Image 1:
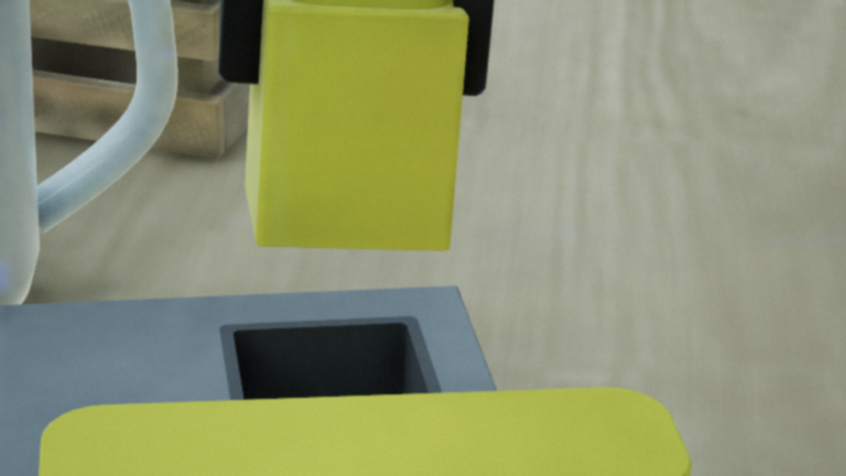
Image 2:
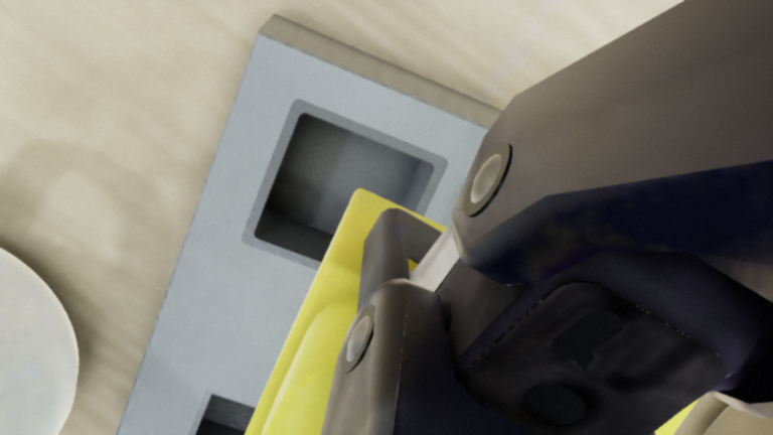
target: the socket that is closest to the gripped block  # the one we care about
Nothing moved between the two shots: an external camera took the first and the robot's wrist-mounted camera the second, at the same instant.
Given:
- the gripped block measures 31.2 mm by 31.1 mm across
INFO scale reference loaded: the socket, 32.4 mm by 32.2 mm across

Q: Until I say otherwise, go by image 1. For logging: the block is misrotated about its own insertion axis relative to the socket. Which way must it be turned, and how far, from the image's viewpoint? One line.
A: counterclockwise 1.6 degrees
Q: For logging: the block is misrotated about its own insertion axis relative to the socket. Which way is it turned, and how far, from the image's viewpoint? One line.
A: clockwise 1.6 degrees
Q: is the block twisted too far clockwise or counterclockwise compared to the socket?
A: clockwise
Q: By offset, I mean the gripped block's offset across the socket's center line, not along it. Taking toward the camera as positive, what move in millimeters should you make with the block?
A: -12.1 mm
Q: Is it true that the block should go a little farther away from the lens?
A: Yes
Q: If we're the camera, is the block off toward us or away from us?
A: toward us
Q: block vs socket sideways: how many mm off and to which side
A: 1.7 mm, right
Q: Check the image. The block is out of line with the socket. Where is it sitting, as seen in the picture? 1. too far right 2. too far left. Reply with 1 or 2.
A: 1
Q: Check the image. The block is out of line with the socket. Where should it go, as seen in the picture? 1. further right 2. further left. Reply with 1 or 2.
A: 2
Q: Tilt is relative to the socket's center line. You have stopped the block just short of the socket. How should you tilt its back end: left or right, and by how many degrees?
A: Left, 2.4°
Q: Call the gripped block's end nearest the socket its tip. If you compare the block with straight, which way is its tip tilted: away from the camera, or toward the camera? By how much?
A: Toward the camera, 7.7 degrees
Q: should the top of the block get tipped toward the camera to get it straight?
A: yes
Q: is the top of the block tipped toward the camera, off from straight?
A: no
